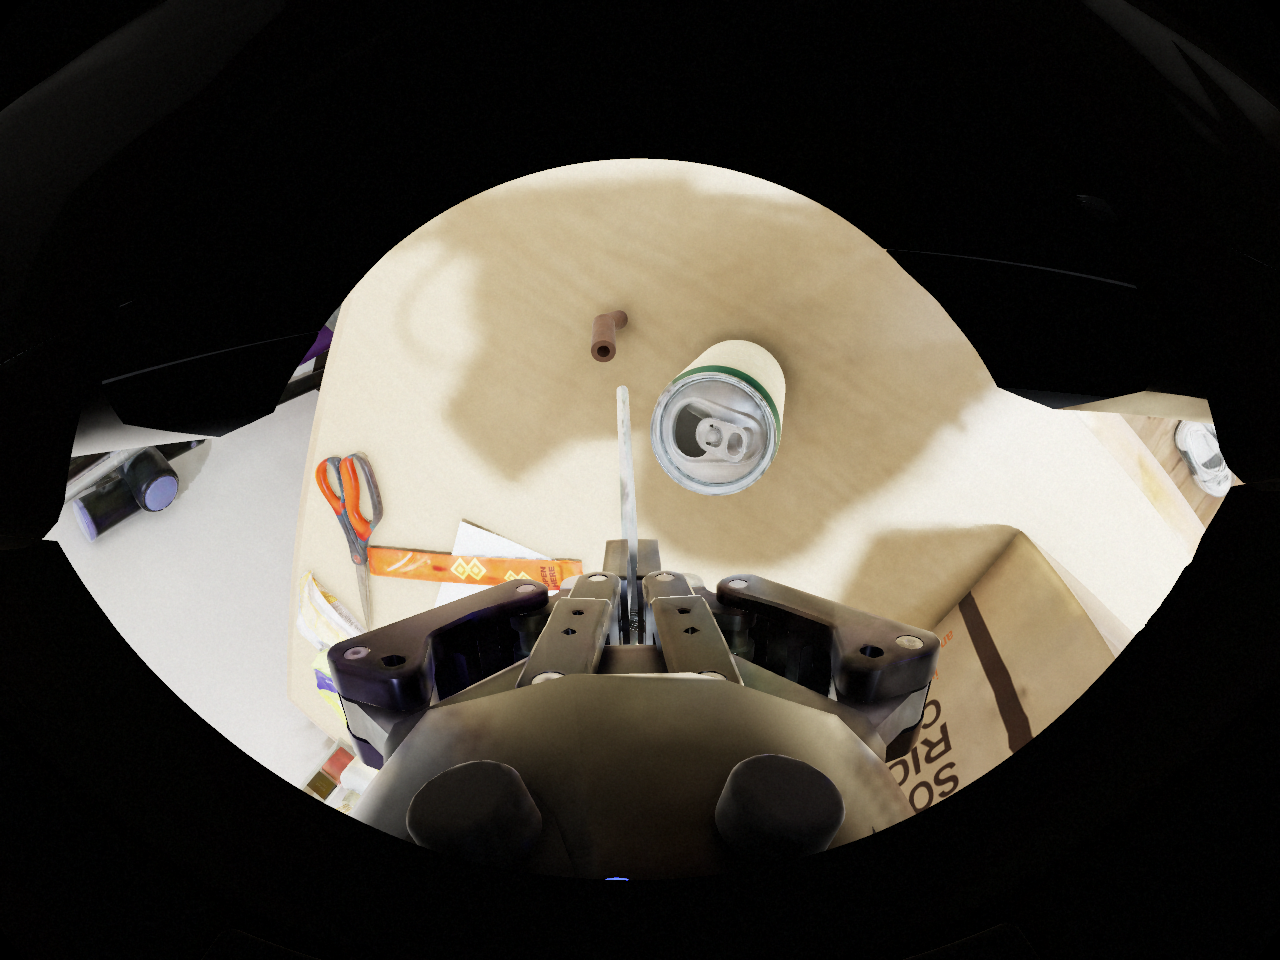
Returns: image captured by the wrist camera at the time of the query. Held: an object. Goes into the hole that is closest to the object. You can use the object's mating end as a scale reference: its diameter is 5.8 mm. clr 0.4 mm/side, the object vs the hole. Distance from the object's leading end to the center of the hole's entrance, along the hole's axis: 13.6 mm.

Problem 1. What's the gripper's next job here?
Move the object 9.0 mm left and 15.9 mm to the near side. Then slide it straight in.
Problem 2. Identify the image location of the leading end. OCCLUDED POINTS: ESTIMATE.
(622, 390)
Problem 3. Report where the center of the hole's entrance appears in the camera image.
(603, 351)
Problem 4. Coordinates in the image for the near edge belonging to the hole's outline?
(603, 345)
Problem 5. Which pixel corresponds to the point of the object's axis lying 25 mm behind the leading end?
(623, 417)
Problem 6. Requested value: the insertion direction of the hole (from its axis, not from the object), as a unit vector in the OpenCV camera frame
[-0.06, -0.64, 0.77]
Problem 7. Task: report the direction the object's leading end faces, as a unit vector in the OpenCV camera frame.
[-0.05, -0.64, 0.77]
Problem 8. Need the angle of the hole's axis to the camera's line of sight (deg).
25.9
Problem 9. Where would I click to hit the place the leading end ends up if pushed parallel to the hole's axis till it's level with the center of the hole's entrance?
(621, 377)
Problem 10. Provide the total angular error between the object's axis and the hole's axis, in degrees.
0.5
